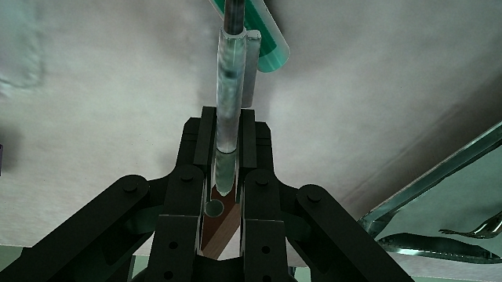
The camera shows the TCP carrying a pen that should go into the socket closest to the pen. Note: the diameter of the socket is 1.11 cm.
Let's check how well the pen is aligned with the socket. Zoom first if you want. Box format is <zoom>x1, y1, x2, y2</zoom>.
<zoom>170, 140, 270, 240</zoom>
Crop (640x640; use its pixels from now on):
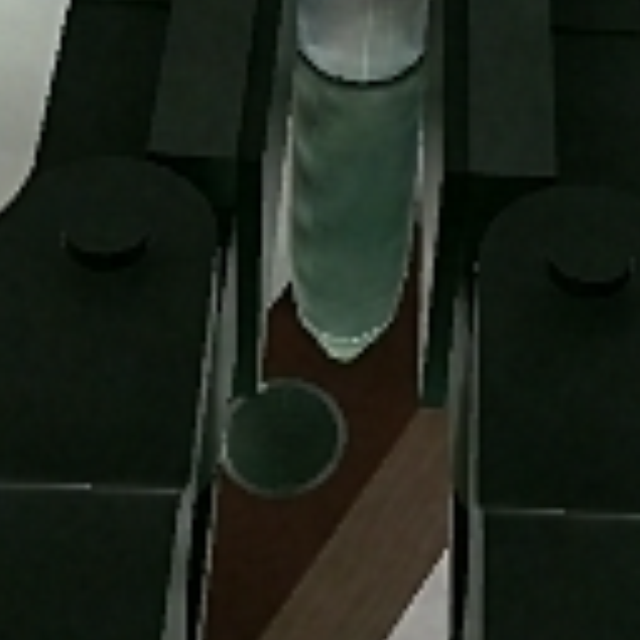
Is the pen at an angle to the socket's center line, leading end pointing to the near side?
no
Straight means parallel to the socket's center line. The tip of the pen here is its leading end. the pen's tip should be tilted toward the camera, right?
yes
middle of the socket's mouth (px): [281, 437]
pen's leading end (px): [343, 346]
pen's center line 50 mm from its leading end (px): [360, 50]
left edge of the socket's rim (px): [225, 447]
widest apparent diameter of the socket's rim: 114 px
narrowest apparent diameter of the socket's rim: 102 px
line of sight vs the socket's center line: 25°
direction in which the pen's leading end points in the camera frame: [-0.08, 0.56, 0.83]
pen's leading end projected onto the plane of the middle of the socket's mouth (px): [356, 434]
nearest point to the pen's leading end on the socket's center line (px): [263, 348]
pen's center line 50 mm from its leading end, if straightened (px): [301, 44]
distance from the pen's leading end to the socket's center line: 7.3 mm
